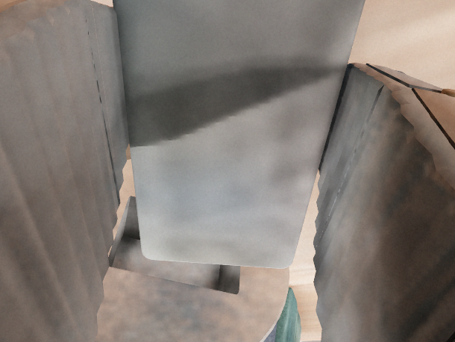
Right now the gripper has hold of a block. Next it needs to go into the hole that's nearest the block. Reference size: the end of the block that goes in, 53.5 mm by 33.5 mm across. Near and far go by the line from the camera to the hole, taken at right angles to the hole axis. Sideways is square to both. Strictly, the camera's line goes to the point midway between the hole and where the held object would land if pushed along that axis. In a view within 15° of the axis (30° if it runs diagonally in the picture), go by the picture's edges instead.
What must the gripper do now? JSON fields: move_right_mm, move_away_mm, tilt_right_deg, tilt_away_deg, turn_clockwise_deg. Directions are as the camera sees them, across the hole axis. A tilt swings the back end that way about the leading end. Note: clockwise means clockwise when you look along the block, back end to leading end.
{"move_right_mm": -11.6, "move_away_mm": 0.3, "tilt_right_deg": 17, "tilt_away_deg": -6, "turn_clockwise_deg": 1}

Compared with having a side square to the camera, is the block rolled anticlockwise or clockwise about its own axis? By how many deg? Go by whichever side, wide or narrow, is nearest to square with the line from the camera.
anticlockwise, 1°

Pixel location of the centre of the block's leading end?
x=218, y=231

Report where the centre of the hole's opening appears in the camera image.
x=181, y=242

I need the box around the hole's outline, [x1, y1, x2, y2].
[105, 195, 243, 295]

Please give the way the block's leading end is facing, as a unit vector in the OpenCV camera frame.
[-0.06, 0.80, 0.60]

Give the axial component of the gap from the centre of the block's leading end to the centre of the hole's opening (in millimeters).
20.7 mm

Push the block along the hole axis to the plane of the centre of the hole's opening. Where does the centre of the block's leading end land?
x=205, y=255
